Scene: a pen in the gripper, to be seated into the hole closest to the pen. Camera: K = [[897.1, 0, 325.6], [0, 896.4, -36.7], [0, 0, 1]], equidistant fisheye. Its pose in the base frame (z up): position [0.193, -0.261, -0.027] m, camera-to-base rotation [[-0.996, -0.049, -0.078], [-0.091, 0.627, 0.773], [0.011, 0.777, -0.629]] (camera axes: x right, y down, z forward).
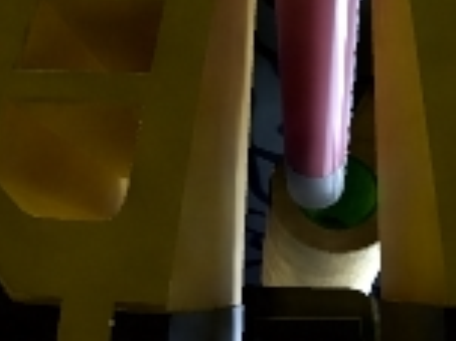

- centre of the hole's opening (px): [337, 190]
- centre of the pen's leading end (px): [315, 185]
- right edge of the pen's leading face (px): [342, 190]
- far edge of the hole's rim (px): [344, 157]
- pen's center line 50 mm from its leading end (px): [316, 49]
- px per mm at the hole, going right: 5.0
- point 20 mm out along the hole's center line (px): [349, 145]
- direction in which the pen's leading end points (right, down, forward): [-0.01, 0.62, 0.78]
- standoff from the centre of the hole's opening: 2 mm
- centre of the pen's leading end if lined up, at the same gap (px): [338, 186]
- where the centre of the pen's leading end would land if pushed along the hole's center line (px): [314, 189]

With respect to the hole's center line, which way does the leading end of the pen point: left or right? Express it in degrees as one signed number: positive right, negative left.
4

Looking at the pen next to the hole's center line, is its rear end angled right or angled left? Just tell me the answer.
left

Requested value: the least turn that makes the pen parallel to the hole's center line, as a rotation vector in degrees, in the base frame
[1, 0, -4]

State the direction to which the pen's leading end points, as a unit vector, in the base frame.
[-0.08, 1.00, -0.01]

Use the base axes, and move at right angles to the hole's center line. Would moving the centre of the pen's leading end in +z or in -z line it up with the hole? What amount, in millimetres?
0 mm

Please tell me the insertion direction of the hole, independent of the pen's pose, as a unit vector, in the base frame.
[0.00, 1.00, 0.00]

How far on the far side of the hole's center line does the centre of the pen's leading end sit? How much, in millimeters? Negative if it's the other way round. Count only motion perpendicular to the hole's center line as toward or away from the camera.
-1

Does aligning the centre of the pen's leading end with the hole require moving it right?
yes

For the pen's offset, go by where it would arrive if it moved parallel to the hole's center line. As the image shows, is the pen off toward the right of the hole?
No
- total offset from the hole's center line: 5 mm
